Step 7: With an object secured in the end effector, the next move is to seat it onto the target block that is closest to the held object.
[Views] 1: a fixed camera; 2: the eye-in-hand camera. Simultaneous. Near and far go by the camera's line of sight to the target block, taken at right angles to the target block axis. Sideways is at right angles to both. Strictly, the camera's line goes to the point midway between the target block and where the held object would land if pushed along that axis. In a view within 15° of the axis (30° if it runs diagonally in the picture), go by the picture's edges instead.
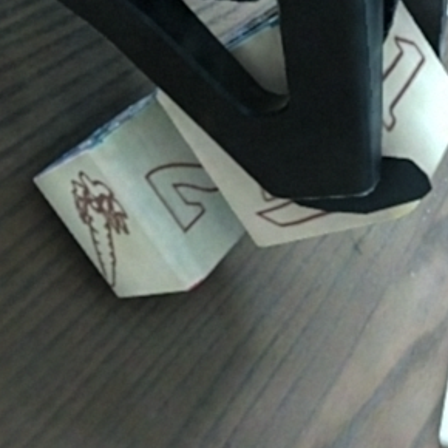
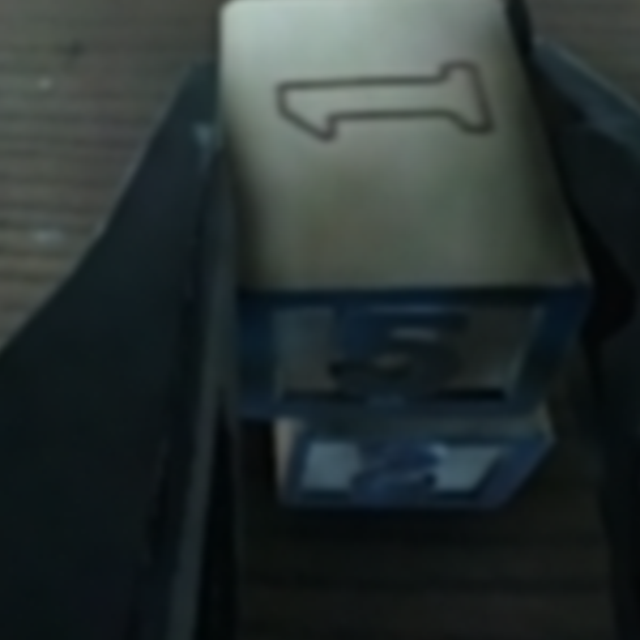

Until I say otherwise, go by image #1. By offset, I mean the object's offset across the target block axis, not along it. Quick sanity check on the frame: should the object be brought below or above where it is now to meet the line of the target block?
Below
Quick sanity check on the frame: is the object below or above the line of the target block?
Above
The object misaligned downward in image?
No
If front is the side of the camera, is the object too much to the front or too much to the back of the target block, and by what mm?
Too much to the back, 5.5 mm.
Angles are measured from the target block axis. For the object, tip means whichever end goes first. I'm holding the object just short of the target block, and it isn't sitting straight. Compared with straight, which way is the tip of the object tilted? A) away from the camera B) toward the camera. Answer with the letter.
B
